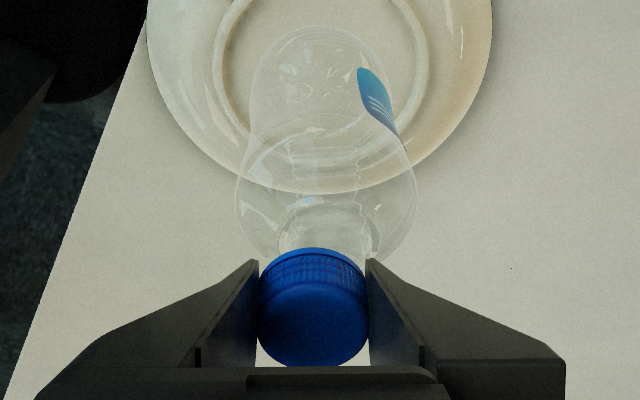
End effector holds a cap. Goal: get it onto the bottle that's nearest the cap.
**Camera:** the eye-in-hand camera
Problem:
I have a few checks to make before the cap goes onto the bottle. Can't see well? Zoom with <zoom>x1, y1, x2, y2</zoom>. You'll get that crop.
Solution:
<zoom>200, 170, 430, 400</zoom>
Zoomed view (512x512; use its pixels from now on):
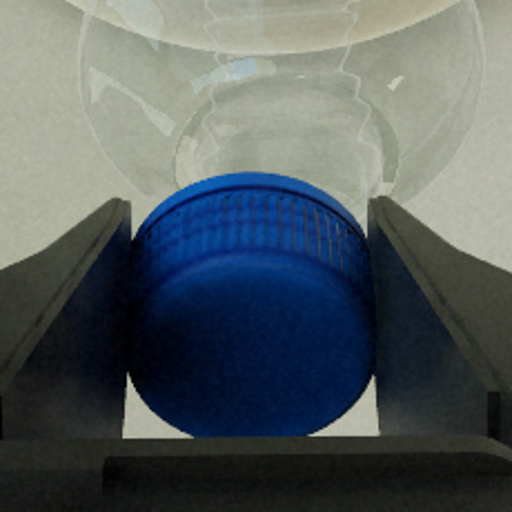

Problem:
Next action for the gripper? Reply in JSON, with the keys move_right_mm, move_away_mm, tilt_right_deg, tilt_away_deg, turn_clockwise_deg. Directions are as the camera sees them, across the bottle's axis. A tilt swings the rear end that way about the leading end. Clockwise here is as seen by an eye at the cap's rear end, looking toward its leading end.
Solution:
{"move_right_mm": 5.5, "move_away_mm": -0.1, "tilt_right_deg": 0, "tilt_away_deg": 4, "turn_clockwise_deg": 0}
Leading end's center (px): (249, 271)
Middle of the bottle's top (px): (291, 247)
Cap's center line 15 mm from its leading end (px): (251, 351)
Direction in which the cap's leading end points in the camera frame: [-0.03, -0.51, 0.86]
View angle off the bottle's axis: 42.7 degrees
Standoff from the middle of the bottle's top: 0.4 cm
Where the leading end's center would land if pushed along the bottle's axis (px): (249, 249)
